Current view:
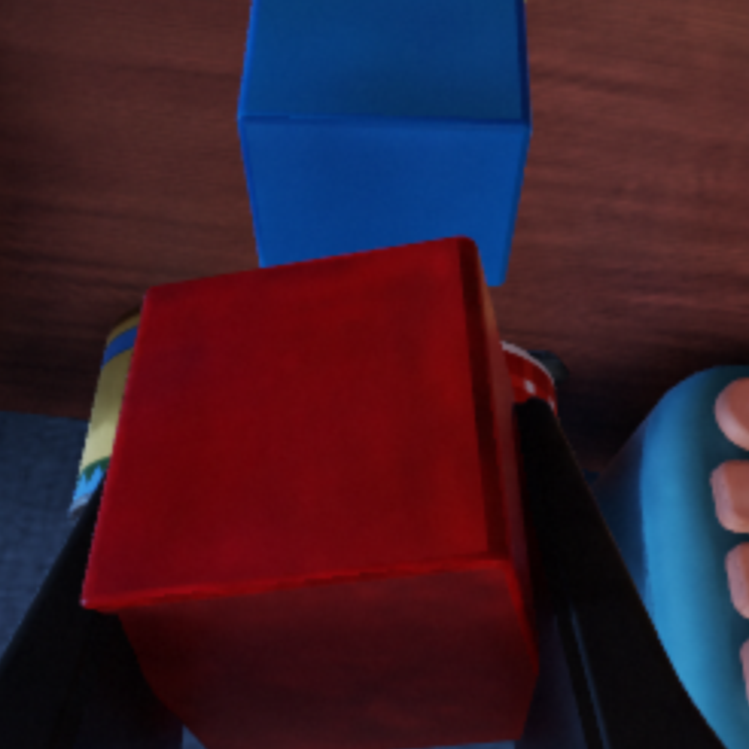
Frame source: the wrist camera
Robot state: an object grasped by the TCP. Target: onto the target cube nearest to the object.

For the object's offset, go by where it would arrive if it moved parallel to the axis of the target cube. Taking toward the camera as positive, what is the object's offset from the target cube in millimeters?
3 mm
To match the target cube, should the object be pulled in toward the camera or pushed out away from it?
Pushed out
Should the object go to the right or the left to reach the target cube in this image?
The right
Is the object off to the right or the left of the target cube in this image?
The left
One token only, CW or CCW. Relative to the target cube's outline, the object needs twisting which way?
CW
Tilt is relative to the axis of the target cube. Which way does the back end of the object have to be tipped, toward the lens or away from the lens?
Away from the lens
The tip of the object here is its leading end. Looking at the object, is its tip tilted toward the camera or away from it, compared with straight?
away
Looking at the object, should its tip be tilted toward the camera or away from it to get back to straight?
toward
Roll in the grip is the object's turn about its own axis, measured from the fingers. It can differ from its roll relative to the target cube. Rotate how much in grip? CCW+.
-12.7°
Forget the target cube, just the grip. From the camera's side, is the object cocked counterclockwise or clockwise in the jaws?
counterclockwise
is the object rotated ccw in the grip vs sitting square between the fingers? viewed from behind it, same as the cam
yes
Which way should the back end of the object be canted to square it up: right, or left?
It should be canted left.
